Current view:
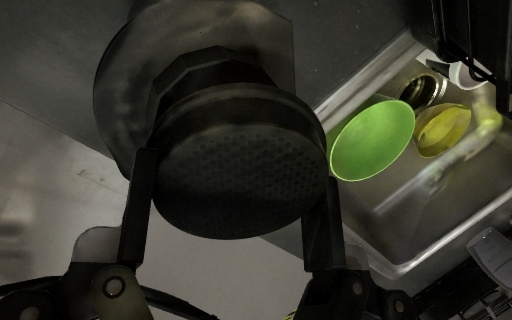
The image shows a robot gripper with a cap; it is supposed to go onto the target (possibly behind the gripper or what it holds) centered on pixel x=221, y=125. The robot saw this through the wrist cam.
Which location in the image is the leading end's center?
(237, 159)
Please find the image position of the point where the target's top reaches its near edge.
(190, 66)
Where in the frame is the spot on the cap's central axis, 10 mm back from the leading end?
(240, 177)
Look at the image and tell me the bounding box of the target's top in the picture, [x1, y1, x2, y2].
[148, 59, 283, 178]
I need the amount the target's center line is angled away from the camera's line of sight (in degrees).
36
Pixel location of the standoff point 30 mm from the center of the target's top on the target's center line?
(242, 166)
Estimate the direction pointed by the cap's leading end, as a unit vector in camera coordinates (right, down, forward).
[-0.16, -0.70, 0.70]
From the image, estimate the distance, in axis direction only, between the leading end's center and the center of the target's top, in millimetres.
21.2
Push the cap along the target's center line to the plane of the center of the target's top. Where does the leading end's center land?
(223, 132)
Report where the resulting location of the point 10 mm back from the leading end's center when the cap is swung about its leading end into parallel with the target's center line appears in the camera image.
(245, 174)
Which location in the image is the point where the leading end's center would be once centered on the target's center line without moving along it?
(235, 152)
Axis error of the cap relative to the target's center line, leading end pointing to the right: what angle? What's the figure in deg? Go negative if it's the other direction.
13
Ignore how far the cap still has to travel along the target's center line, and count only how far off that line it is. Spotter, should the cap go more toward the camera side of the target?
Yes
